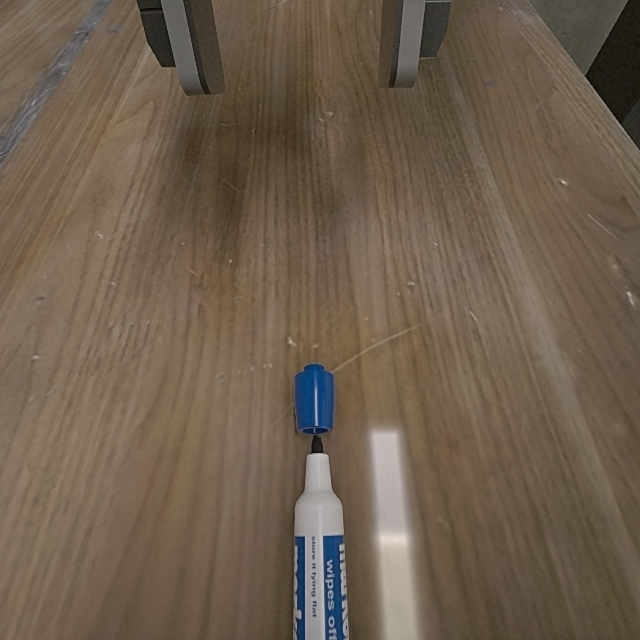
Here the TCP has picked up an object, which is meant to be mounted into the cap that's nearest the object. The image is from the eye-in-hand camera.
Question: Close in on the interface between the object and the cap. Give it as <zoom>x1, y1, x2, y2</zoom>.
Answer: <zoom>260, 400, 360, 500</zoom>
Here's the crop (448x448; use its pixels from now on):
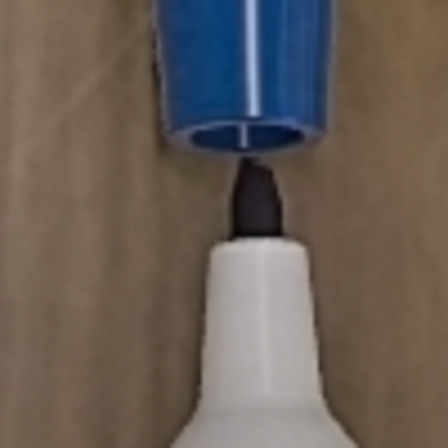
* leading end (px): (250, 150)
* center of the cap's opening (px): (247, 138)
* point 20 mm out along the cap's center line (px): (251, 374)
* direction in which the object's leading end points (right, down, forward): [-0.02, -0.87, 0.50]
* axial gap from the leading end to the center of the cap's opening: 0.8 mm
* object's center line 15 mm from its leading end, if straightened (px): (253, 323)
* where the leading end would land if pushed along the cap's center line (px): (250, 142)
